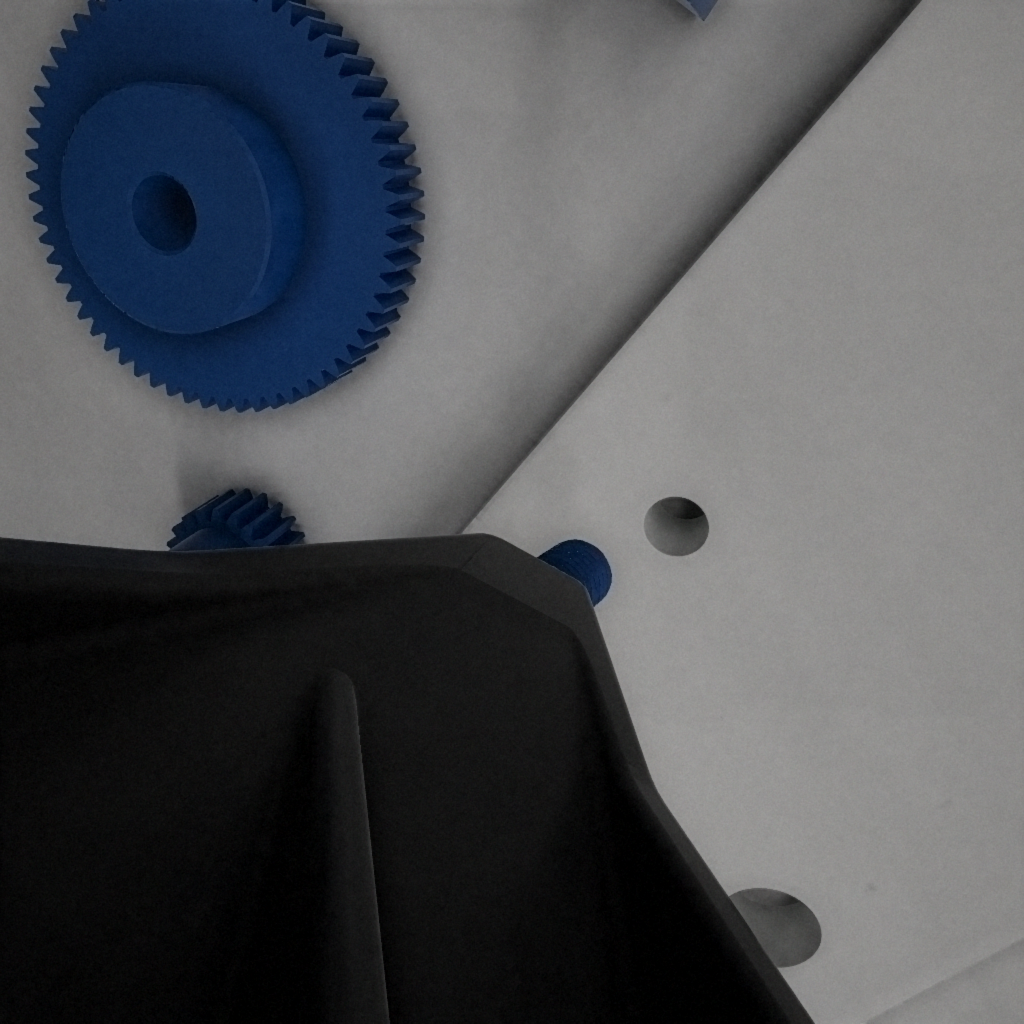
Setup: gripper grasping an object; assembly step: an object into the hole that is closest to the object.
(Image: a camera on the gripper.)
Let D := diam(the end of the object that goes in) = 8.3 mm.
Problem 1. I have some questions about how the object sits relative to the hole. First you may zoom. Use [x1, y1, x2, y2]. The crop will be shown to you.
[490, 370, 790, 670]
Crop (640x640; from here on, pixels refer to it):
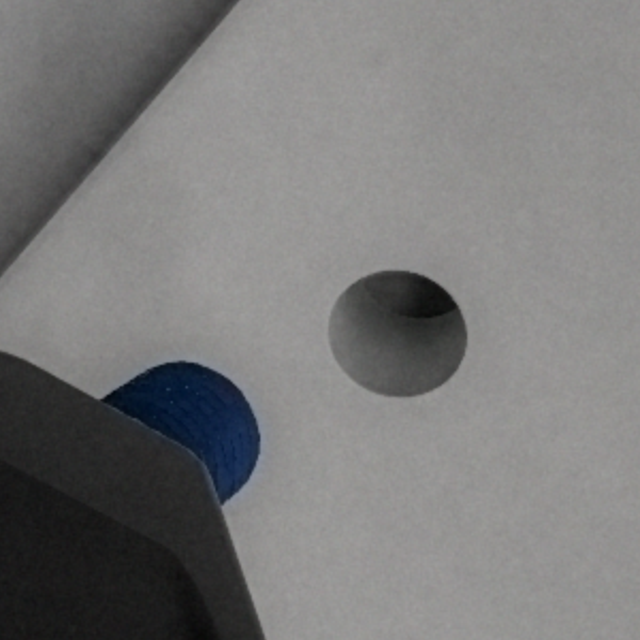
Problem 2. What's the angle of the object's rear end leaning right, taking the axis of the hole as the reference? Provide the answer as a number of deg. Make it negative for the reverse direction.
-12
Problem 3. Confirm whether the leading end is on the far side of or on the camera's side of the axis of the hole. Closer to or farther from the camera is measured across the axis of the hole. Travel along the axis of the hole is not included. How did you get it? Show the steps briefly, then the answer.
Leading end at (189, 432), hole at (396, 335)
Gap along the axis ≈ 26.9 mm
Pushed straight in, it lands at (274, 261)
Its miss has a component of 24.7 px towards the camera
Scale that way ≈ 13.79 px/mm
Offset = 24.7 / 13.79 = 1.8 mm
Final answer: camera's side
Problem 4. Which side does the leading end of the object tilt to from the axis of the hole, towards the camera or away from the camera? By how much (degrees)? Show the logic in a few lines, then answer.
Leading end at (189, 432)
10 mm back along its center line: (115, 488)
If it were straight, that would be at (147, 517)
The difference has a component of 12.5 px towards the camera
At about 17.22 px/mm, that's 12.5 / 17.22 = 0.7 mm
Its rear end leans asin(0.7 / 10) = 4° that way, so its leading end points away from the camera
Final answer: away, 4 degrees
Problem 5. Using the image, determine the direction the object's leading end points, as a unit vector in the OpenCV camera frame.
[0.44, -0.22, 0.87]
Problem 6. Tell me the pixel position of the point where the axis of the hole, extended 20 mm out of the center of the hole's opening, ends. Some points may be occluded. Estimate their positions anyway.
(356, 467)
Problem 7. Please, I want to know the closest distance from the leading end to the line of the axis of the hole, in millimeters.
9.5 mm
